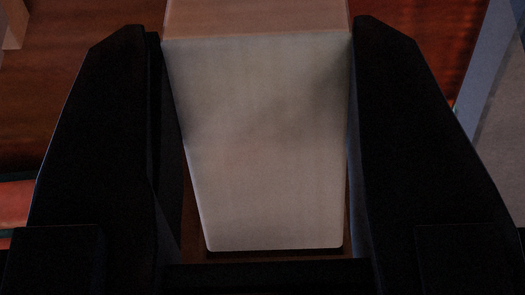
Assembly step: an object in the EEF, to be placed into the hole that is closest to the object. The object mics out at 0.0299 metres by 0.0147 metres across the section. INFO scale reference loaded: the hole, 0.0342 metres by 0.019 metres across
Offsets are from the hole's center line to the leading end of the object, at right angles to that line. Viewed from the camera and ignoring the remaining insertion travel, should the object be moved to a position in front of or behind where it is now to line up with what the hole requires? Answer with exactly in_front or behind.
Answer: behind
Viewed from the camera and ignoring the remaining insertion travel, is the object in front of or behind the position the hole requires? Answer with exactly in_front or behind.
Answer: in_front
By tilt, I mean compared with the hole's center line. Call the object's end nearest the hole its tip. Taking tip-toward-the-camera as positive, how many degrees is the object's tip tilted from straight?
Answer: 10 degrees
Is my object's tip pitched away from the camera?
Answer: No.
